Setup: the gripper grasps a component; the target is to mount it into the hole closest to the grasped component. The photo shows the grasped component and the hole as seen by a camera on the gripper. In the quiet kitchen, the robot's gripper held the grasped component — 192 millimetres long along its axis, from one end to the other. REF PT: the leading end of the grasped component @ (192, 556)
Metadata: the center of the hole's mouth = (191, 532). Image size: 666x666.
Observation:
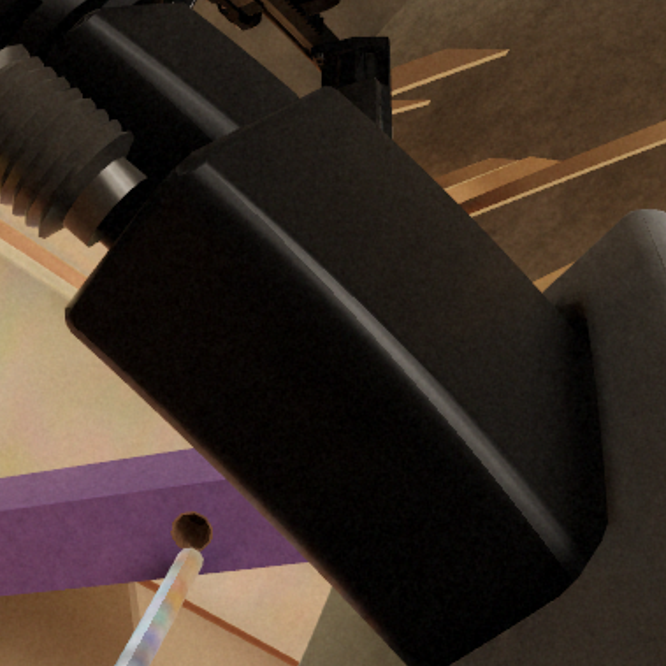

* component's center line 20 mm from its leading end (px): (171, 595)
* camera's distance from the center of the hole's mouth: 23.1 cm
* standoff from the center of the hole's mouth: 0.0019 m
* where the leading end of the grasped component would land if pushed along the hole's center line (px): (193, 553)
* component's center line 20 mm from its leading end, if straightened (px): (179, 588)

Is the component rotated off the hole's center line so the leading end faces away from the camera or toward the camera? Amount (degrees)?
7° toward

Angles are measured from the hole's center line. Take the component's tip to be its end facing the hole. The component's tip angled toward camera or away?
toward

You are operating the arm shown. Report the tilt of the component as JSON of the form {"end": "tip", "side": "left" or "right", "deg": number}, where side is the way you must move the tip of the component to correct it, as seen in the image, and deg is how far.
{"end": "tip", "side": "left", "deg": 3}

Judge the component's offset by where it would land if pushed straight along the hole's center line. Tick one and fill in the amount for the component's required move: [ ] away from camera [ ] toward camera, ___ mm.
Toward camera, 5.3 mm

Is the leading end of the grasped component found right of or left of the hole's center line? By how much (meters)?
0.0024 m right

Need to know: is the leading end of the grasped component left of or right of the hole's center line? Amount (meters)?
0.0024 m right
